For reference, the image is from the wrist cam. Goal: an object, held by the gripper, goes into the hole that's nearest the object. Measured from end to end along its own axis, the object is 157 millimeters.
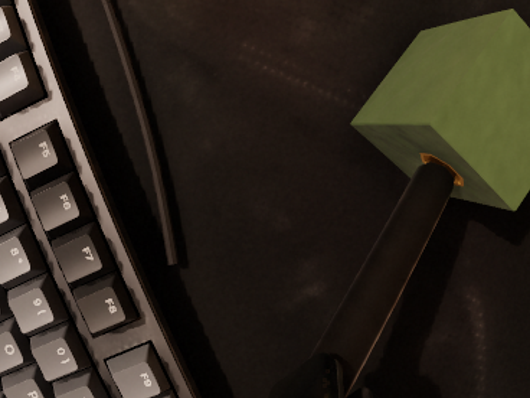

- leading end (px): (437, 175)
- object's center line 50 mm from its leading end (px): (379, 284)
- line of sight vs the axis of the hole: 74°
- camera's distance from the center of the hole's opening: 21.3 cm
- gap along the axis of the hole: 4 mm
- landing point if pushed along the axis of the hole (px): (442, 167)
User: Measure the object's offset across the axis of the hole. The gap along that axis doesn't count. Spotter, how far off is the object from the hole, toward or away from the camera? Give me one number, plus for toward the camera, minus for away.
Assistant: +3 mm
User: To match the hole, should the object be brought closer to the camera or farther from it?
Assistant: Farther
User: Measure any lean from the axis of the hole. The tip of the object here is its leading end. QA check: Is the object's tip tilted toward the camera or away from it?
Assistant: The tip is tilted 26° away from the camera.
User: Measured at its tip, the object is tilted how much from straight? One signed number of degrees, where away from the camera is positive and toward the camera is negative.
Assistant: +26°
